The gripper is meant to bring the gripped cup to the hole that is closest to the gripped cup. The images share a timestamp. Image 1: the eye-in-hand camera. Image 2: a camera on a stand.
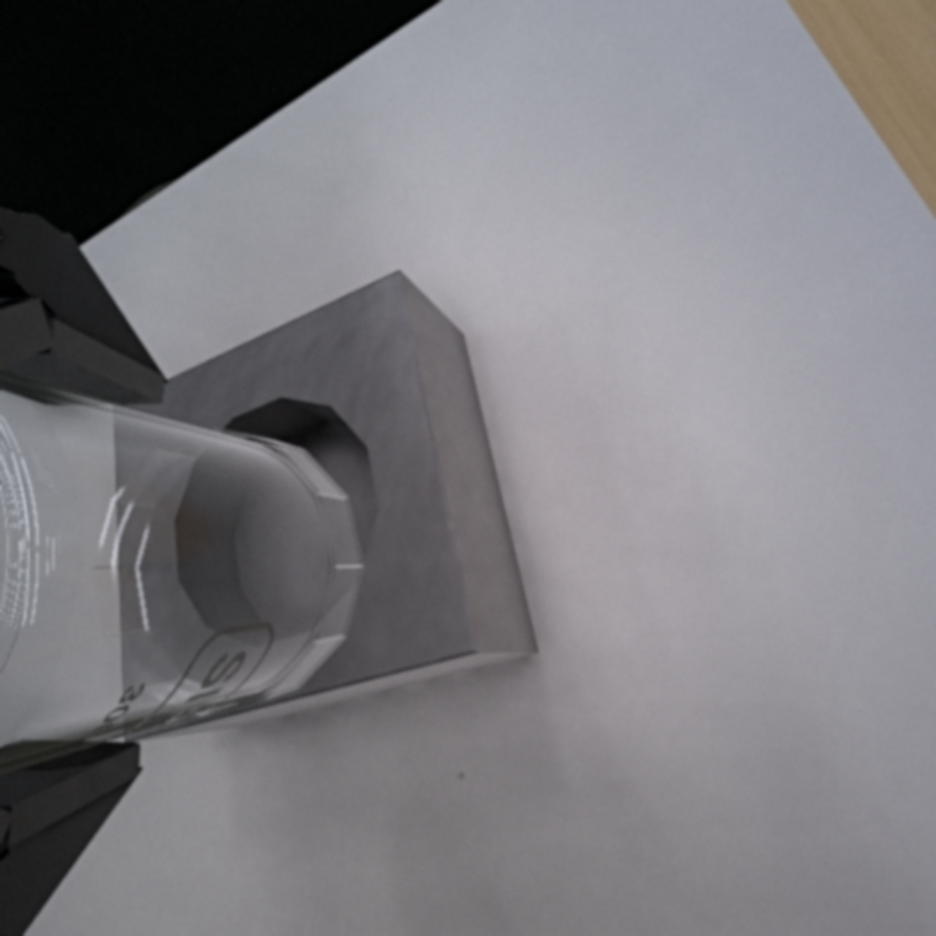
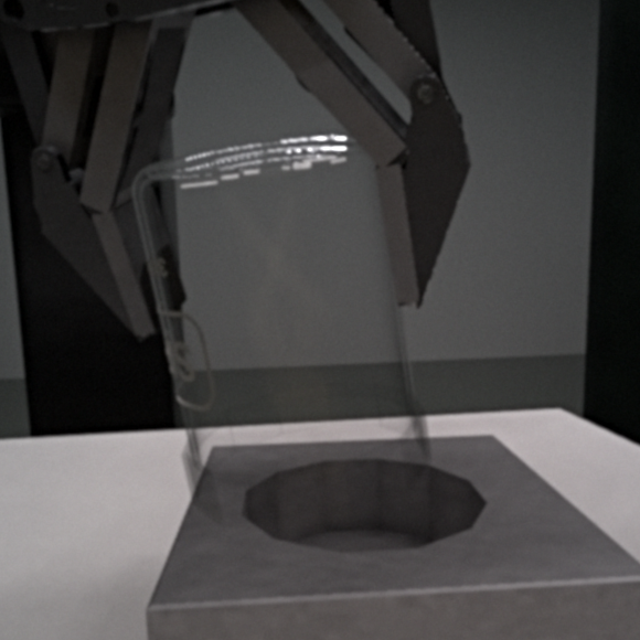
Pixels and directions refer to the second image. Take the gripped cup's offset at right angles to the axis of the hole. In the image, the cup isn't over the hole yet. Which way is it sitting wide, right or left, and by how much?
Left, 16.0 mm
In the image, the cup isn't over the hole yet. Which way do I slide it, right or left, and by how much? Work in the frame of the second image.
Right, 16.0 mm
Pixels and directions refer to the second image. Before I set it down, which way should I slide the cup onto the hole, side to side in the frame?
Right
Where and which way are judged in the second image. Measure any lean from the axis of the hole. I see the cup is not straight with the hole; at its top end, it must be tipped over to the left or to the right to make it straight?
It must be tipped to the right.
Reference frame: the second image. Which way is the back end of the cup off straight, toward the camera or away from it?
Toward the camera, by 6°.
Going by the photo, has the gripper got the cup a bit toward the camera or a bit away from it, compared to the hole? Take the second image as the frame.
A bit away from the camera, 3.2 mm.
